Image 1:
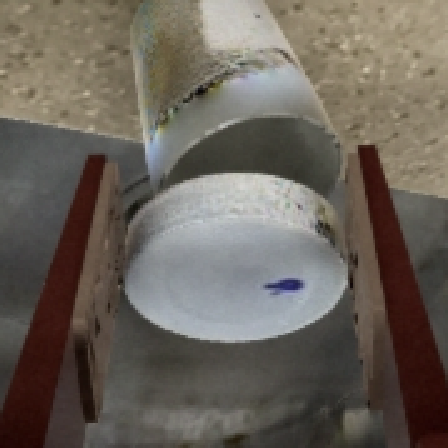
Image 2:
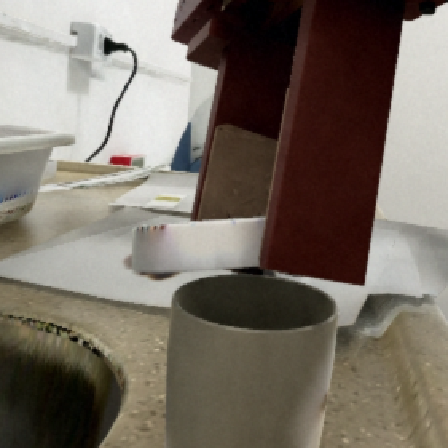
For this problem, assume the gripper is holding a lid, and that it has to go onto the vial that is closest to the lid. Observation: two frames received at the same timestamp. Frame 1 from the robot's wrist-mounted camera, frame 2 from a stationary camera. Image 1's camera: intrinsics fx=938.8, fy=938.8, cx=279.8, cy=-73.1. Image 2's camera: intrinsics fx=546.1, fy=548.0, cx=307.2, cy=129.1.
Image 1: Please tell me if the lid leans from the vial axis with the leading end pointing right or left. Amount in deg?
right, 14°

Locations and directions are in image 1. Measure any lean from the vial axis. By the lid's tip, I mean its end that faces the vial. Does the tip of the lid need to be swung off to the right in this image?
No.

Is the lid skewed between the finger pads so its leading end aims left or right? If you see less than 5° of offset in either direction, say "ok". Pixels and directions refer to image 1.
ok

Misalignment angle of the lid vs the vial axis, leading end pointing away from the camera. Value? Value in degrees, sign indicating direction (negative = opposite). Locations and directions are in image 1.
-1

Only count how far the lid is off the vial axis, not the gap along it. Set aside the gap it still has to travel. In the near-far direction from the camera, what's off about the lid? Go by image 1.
It's too far from the camera.

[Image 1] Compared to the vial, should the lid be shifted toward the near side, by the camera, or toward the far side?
Toward the near side, 5.3 mm.
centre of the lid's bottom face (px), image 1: [236, 239]
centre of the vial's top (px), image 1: [252, 184]
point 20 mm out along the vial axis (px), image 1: [280, 267]
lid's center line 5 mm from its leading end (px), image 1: [236, 262]
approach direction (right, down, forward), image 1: [-0.28, -0.55, 0.79]
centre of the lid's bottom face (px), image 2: [226, 262]
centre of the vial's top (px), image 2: [256, 298]
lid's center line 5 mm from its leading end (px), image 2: [225, 241]
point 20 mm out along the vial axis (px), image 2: [264, 213]
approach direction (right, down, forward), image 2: [-0.10, 1.00, 0.02]
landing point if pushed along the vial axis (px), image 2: [223, 292]
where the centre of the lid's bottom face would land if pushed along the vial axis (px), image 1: [227, 211]

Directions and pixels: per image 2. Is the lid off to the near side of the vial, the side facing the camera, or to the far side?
far

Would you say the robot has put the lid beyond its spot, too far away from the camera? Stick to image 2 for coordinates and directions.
Yes
